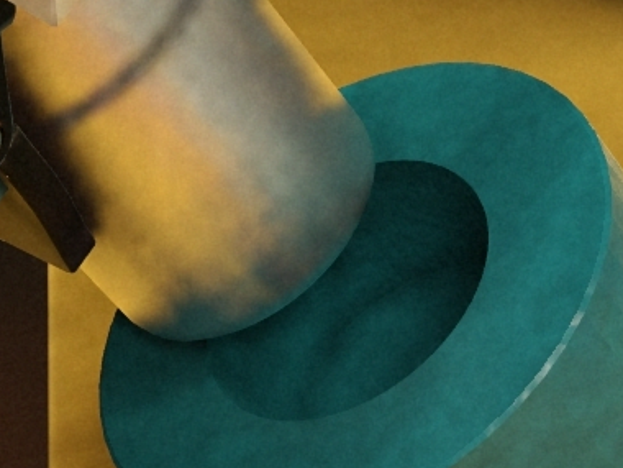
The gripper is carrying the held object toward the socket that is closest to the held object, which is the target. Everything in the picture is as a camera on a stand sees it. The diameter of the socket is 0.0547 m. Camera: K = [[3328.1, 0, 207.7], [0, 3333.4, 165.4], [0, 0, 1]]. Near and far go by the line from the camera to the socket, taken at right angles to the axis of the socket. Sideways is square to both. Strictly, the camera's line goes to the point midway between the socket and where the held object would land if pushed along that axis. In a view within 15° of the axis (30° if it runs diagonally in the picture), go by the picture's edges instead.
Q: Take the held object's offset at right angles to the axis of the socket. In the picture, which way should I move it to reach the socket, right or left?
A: right

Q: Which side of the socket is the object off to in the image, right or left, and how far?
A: Left, 5.6 mm

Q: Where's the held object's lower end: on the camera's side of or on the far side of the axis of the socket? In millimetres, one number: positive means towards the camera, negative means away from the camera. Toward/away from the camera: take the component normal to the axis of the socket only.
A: -23.4

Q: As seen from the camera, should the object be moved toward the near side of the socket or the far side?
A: near

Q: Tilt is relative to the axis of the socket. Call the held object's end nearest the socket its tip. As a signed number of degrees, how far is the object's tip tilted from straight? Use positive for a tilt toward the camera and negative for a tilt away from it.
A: +5°
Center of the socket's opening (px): (345, 287)
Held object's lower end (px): (258, 234)
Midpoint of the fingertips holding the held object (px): (149, 107)
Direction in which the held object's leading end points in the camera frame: [0.56, 0.64, 0.53]
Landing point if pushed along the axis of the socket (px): (264, 242)
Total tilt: 5°
